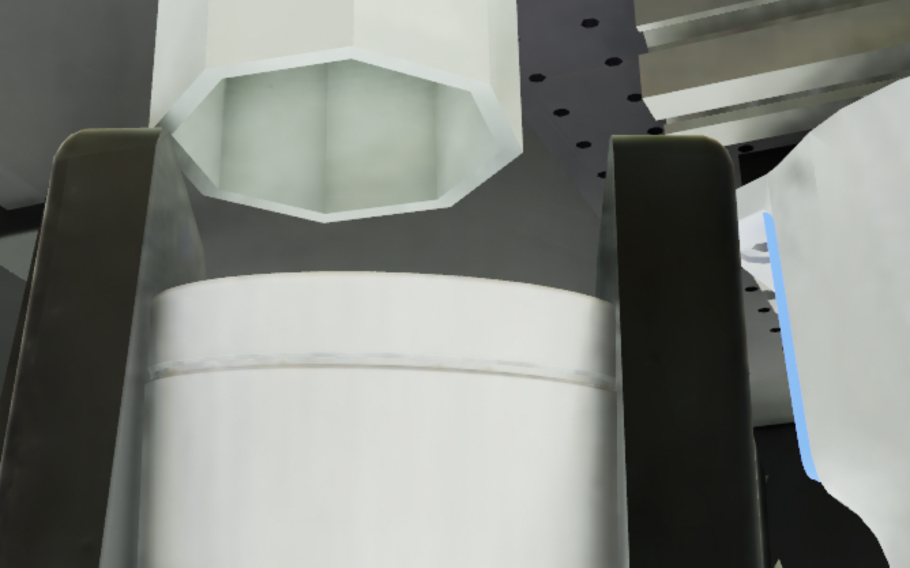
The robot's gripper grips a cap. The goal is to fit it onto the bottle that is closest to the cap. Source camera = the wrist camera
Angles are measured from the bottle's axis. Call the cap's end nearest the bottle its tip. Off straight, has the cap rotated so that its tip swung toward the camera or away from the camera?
Toward the camera
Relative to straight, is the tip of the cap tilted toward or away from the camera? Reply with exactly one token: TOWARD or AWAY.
TOWARD
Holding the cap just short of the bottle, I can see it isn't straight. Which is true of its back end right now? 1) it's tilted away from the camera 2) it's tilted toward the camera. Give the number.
1
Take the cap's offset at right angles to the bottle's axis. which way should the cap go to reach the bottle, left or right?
left
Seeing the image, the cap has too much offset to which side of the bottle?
The right
